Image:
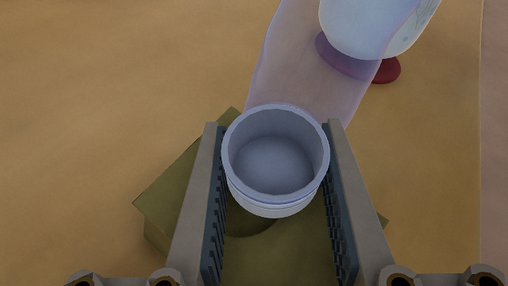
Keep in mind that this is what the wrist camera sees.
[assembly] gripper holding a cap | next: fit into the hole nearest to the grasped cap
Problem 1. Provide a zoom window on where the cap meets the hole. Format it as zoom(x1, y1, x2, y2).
zoom(160, 46, 400, 286)
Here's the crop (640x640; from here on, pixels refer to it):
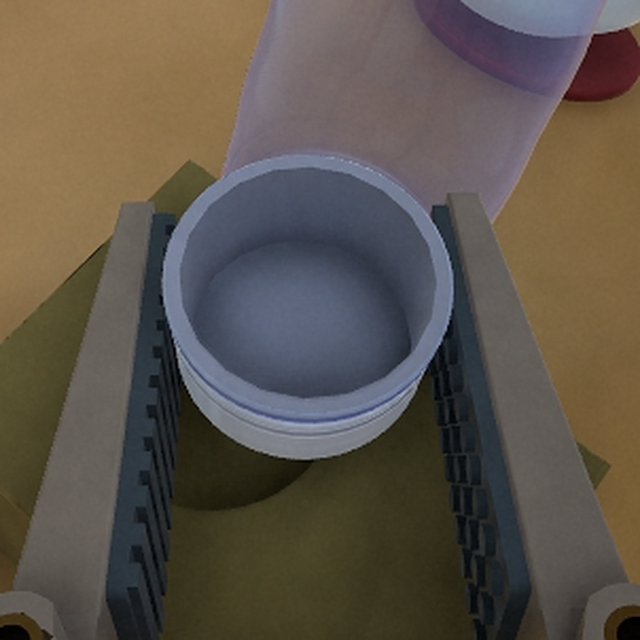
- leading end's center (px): (299, 342)
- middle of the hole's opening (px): (213, 382)
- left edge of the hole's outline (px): (87, 378)
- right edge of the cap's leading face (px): (420, 346)
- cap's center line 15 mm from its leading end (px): (305, 296)
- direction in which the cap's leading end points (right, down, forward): [0.00, 0.46, 0.89]
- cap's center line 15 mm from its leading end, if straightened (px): (306, 297)
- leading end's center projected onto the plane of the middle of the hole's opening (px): (295, 374)
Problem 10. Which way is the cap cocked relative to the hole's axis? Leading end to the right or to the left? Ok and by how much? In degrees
right, 1°
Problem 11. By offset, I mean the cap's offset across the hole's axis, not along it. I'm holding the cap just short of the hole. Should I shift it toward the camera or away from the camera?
I should shift it toward the camera.
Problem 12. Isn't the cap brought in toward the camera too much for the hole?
No
